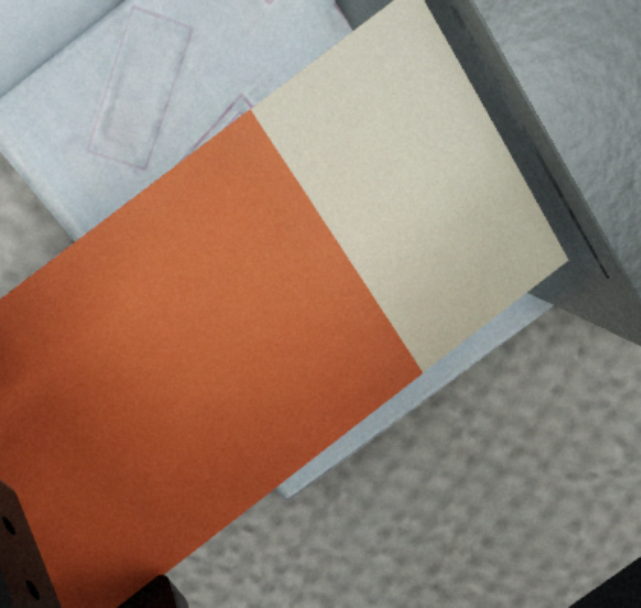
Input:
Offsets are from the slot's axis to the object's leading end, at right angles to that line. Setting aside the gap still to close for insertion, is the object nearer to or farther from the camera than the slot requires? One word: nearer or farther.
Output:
nearer
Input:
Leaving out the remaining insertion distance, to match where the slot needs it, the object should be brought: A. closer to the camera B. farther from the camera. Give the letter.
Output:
B
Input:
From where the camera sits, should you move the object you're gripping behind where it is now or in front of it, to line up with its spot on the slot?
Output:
Behind
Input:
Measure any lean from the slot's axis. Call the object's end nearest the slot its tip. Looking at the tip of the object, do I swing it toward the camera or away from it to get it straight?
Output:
Toward
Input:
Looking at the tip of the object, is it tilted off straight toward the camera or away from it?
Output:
Away
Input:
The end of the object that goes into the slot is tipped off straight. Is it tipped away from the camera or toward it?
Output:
away
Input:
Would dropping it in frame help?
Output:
Yes
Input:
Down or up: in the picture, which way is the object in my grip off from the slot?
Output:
up
